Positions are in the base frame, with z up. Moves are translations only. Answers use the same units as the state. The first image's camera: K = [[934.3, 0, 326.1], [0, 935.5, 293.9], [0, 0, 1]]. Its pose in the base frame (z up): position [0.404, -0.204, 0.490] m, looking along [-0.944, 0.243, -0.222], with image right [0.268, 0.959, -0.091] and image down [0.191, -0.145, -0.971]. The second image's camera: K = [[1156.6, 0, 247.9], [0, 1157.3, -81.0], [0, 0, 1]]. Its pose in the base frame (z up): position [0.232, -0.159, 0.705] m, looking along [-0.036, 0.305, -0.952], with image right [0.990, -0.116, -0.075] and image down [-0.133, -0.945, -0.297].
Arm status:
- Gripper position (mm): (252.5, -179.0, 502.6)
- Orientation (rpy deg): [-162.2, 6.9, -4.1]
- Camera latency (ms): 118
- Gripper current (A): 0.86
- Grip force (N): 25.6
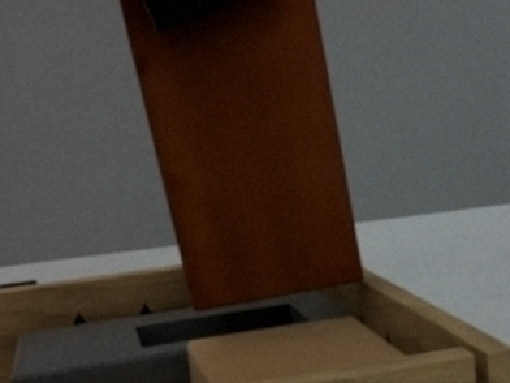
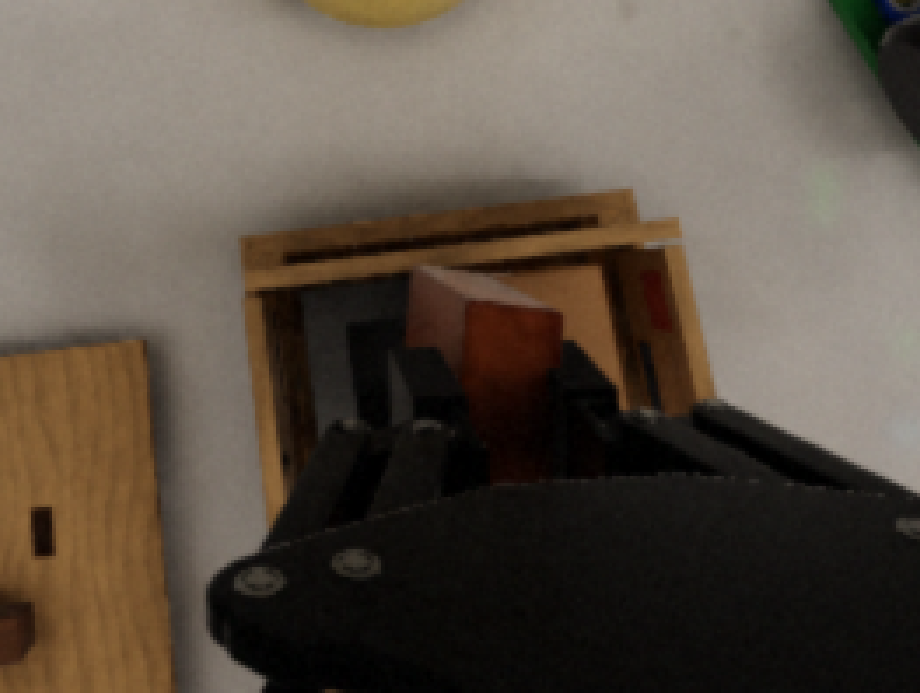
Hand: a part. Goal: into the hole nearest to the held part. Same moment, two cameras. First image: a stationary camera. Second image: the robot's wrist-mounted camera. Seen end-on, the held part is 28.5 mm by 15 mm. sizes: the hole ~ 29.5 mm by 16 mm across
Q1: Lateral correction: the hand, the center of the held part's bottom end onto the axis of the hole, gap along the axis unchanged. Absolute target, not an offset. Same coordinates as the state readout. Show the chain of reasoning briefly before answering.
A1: Now at (252.5, -179.0, 502.6)
Move by (-10.6, -9.4, 0.0)
x: 252.5 - 10.6 = 241.9
y: -179.0 - 9.4 = -188.4
z: 502.6 + 0.0 = 502.6
Answer: (241.9, -188.4, 502.6)
